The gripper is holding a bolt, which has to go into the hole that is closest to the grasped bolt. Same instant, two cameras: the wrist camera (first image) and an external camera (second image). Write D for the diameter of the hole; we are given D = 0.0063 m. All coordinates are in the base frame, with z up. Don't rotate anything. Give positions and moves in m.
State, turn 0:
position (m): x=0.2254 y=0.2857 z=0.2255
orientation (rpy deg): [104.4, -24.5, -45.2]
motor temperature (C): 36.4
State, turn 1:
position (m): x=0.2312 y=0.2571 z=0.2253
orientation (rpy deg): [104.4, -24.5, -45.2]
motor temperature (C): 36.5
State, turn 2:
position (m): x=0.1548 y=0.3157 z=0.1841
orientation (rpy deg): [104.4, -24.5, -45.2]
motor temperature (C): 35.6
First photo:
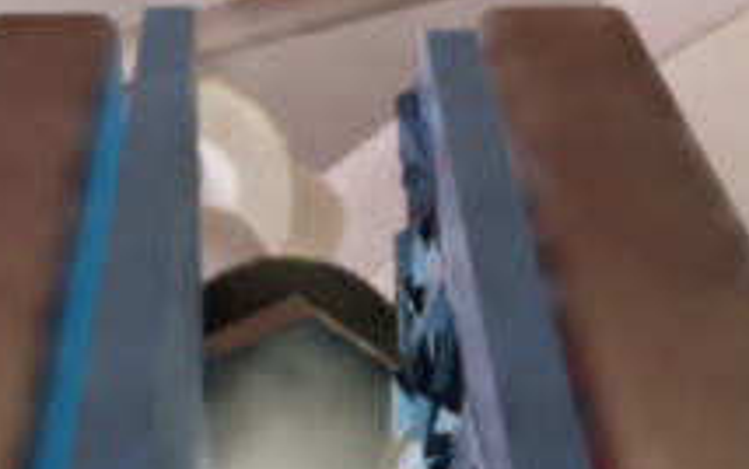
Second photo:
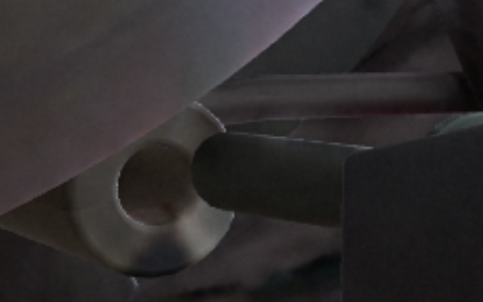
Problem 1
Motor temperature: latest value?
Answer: 35.6 C
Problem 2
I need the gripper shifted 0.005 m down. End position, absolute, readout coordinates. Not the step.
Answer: x=0.1548 y=0.3157 z=0.1791
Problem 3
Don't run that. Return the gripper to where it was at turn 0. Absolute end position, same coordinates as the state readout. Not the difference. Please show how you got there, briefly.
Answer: Now at x=0.1548 y=0.3157 z=0.1841
Move by x=0.0706 y=-0.0300 z=0.0414
x: 0.1548 + 0.0706 = 0.2254
y: 0.3157 - 0.0300 = 0.2857
z: 0.1841 + 0.0414 = 0.2255
So: x=0.2254 y=0.2857 z=0.2255
